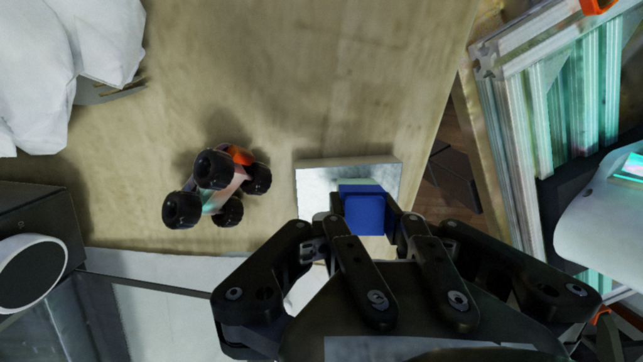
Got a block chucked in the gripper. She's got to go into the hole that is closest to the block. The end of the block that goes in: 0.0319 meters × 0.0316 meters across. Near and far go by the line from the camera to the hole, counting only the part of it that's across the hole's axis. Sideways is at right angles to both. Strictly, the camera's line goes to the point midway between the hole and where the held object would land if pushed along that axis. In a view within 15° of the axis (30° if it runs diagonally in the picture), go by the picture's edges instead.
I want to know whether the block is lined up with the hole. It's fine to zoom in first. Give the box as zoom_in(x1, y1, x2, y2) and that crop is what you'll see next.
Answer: zoom_in(300, 150, 420, 270)
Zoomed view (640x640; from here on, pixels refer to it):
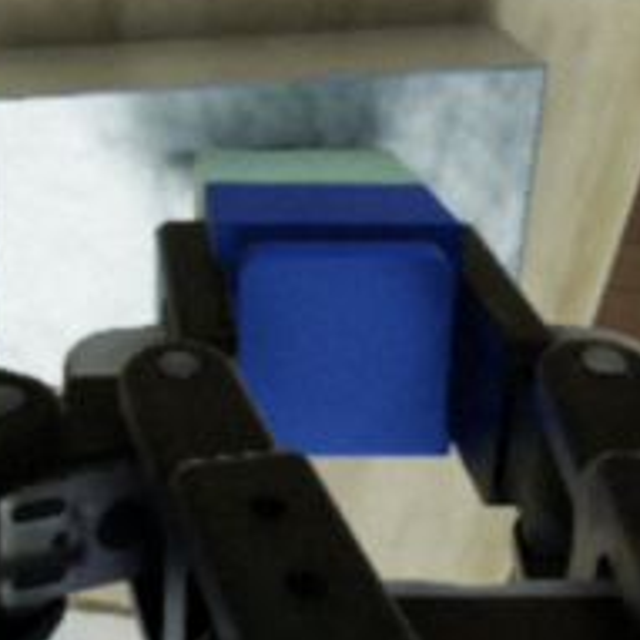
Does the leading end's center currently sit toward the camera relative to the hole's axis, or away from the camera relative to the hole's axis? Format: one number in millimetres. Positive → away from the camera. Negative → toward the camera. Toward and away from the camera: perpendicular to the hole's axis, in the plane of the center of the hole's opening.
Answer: 0.0
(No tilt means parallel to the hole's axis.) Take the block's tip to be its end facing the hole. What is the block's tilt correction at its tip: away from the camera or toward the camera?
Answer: The tip needs 12° toward the camera.
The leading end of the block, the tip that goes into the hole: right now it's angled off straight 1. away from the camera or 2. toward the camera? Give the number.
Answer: 1
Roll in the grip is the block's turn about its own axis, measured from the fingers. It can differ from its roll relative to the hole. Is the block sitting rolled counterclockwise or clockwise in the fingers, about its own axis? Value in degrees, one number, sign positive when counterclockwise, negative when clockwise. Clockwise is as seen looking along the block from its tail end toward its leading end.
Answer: 0
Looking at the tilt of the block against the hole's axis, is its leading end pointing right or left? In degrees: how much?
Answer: Right, 1°
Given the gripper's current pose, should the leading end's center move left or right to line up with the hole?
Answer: Left
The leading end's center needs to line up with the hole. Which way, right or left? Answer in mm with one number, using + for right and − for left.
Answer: -5.0
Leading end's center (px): (291, 245)
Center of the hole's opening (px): (253, 238)
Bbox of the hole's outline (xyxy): [153, 139, 356, 332]
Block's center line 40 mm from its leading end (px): (338, 339)
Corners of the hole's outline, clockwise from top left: (153, 153), (356, 139), (344, 317), (155, 332)
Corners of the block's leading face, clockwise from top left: (194, 148), (394, 148), (384, 338), (191, 339)
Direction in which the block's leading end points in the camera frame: [-0.01, -0.23, 0.97]
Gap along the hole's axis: 7.5 mm
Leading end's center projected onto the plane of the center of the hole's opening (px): (279, 224)
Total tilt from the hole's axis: 12°
